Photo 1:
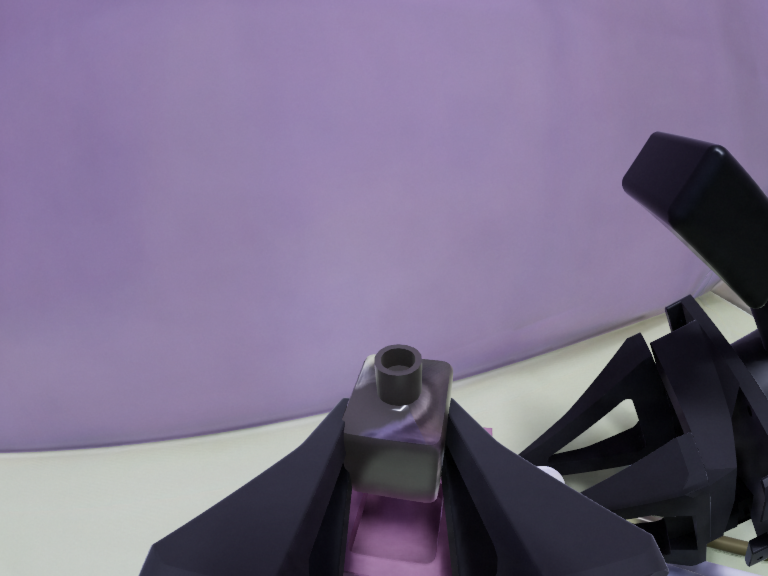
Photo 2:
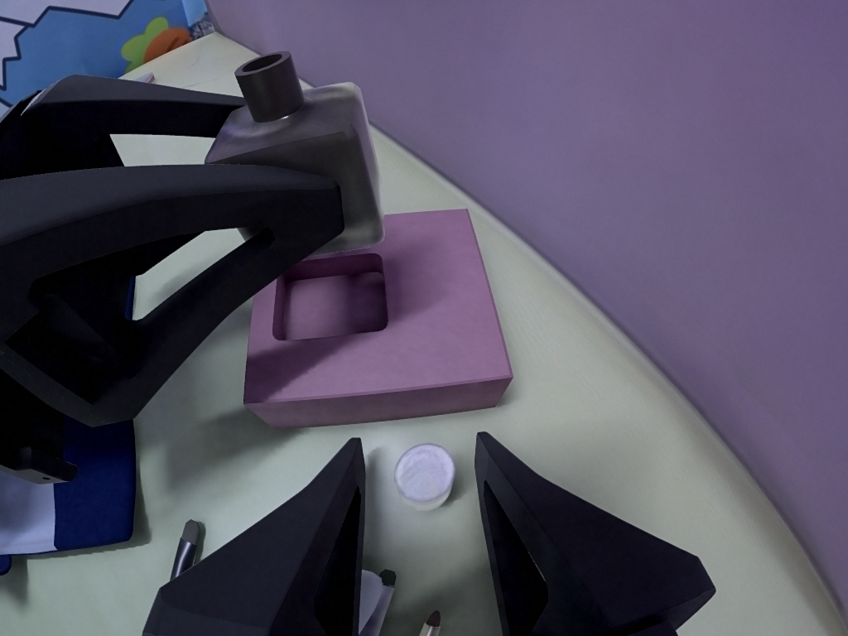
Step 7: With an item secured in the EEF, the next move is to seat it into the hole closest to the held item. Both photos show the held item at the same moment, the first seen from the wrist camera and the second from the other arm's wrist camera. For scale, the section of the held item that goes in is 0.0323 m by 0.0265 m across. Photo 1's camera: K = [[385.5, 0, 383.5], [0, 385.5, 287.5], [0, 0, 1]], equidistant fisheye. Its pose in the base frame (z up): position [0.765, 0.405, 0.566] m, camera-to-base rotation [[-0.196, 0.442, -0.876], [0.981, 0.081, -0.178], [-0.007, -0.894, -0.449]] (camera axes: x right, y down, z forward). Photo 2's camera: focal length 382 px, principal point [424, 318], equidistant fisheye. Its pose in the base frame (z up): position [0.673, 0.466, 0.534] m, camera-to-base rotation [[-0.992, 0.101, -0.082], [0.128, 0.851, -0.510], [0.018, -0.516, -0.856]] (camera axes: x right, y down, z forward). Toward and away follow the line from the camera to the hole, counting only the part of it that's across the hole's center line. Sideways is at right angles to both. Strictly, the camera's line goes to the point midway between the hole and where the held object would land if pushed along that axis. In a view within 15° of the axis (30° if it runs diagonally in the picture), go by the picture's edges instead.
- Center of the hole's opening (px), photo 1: [399, 516]
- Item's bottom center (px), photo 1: [401, 457]
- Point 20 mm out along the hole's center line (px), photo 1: [400, 488]
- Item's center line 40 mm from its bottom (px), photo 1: [404, 365]
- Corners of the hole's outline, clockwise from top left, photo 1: [369, 472], [445, 483], [434, 565], [345, 551]
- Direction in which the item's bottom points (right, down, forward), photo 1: [0.01, 0.86, 0.52]
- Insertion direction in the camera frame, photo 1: [0.01, 0.89, 0.45]
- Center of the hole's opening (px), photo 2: [328, 294]
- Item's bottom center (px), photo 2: [322, 219]
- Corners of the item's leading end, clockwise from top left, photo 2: [272, 197], [382, 178], [386, 249], [257, 269]
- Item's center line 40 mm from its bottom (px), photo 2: [273, 77]
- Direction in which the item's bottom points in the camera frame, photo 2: [0.06, 0.50, 0.86]
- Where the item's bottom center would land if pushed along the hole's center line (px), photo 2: [341, 291]
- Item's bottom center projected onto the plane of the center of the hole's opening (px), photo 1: [399, 507]
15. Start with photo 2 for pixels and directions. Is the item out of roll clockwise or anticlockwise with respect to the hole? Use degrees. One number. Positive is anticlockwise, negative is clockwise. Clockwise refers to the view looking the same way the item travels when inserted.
-1
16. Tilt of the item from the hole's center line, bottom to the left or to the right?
Right
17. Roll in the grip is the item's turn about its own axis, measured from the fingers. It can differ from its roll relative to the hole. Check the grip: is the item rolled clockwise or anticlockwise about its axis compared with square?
Clockwise
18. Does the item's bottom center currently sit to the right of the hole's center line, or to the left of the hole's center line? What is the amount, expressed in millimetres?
Right, 4.1 mm
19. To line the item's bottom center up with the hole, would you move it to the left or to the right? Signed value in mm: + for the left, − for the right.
4.1
